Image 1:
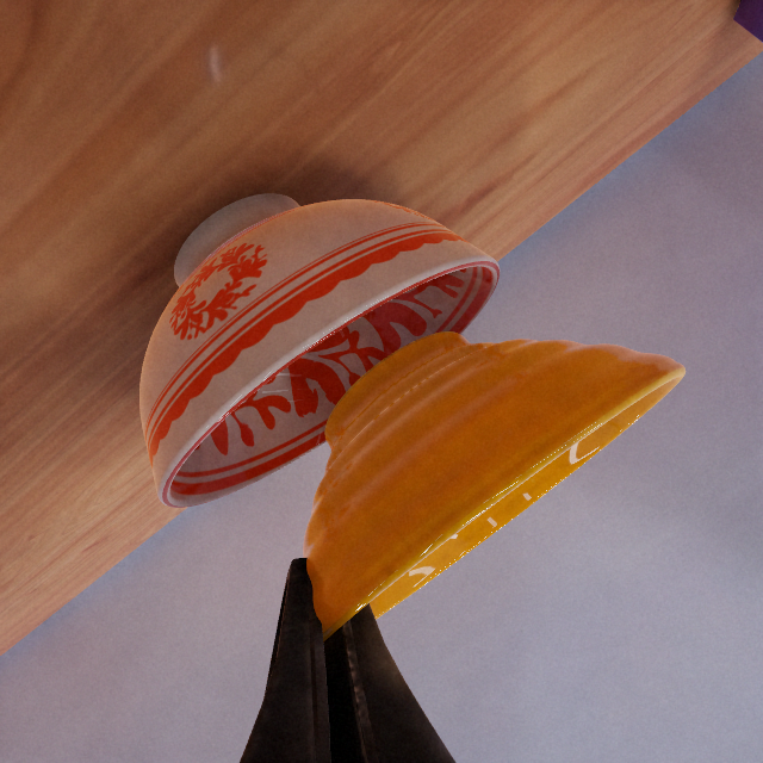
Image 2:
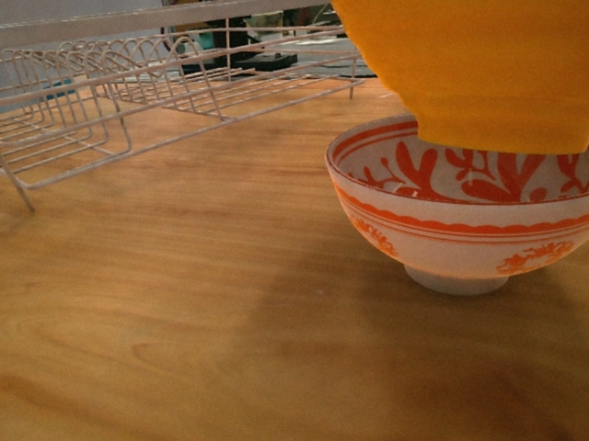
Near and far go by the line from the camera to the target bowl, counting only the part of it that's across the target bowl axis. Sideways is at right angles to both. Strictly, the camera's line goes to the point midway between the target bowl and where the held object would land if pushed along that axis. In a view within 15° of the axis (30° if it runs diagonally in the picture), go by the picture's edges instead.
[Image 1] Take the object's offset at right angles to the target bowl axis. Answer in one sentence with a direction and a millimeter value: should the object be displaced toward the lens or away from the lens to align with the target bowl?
It should be displaced 14 mm toward the lens.
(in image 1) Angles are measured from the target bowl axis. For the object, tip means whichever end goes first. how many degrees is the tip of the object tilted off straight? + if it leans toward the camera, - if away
-12°
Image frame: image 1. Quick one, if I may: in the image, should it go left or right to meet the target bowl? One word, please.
left
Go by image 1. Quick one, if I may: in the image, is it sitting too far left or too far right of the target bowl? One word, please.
right
